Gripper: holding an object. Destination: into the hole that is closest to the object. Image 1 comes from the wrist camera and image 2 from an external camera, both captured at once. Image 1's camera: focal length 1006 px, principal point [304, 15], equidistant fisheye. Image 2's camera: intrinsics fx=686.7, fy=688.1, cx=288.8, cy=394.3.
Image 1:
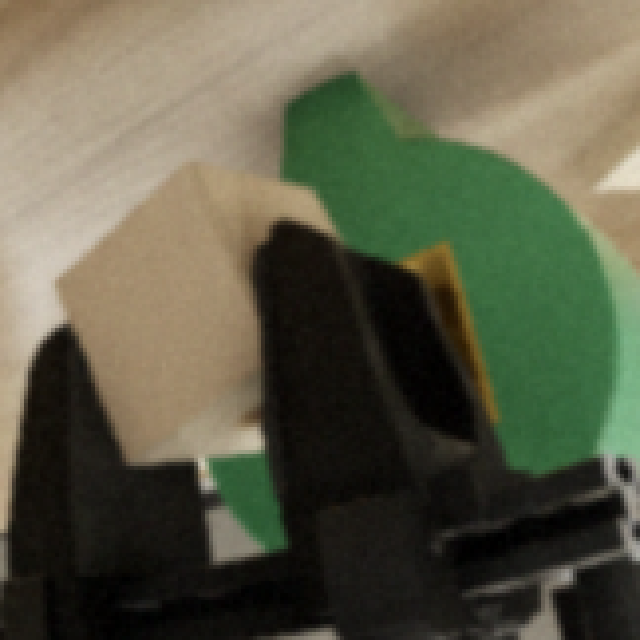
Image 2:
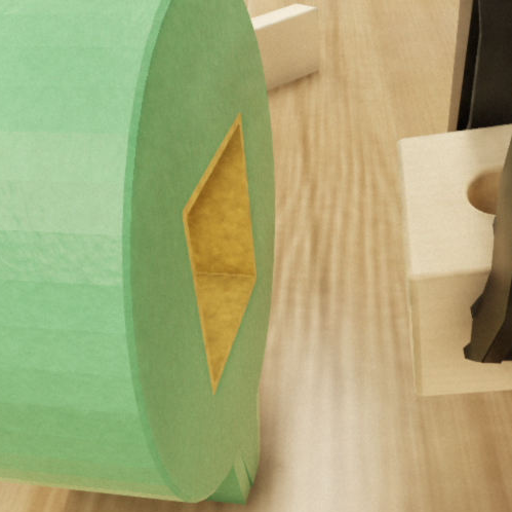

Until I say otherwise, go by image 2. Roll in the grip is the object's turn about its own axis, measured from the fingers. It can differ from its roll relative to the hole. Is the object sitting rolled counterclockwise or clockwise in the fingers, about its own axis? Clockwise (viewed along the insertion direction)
Counterclockwise
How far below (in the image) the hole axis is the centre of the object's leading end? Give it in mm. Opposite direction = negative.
+1.7
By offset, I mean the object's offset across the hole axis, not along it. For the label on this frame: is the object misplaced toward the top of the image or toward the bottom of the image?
Bottom
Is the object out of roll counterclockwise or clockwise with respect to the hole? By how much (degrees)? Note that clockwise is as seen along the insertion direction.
Counterclockwise, 13.4°
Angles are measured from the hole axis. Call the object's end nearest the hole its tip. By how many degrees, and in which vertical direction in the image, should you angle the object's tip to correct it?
9.2° up
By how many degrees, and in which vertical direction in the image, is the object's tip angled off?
9.2° down
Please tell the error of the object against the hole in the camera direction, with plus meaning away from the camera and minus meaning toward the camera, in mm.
+2.2 mm
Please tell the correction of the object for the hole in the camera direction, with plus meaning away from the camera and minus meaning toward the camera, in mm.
-2.2 mm
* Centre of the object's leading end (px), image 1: [286, 323]
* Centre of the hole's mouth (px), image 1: [384, 362]
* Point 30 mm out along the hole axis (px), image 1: [294, 336]
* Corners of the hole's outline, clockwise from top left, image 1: [291, 311], [443, 251], [489, 416], [324, 469]
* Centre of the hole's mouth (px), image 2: [226, 252]
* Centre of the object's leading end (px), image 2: [405, 271]
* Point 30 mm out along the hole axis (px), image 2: [406, 261]
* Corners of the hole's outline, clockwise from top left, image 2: [239, 122], [254, 276], [214, 383], [186, 216]
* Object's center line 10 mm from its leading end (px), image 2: [467, 265]
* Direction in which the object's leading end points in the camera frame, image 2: [-0.98, 0.08, 0.17]
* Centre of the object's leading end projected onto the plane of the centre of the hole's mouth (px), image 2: [229, 262]
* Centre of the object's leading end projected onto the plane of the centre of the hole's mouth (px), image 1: [376, 350]
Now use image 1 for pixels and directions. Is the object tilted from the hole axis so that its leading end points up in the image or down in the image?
Up
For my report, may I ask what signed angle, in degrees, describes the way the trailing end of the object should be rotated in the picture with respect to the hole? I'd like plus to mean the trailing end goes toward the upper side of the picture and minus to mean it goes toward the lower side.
+9.2°
